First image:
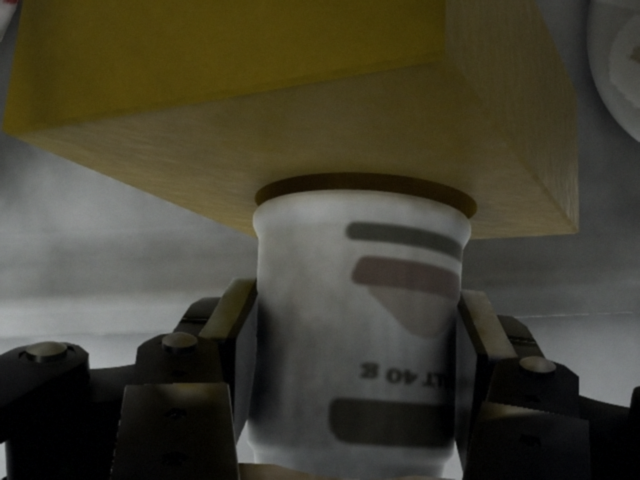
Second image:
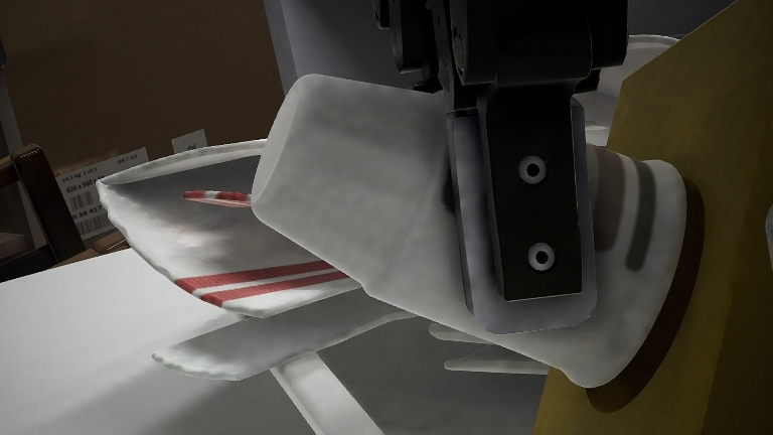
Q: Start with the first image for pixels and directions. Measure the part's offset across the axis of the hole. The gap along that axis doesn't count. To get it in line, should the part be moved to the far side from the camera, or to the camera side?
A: To the far side from the camera, 2 mm.
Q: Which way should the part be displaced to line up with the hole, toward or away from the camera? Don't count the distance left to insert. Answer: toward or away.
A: away
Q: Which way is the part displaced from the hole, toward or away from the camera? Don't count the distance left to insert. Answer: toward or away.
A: toward
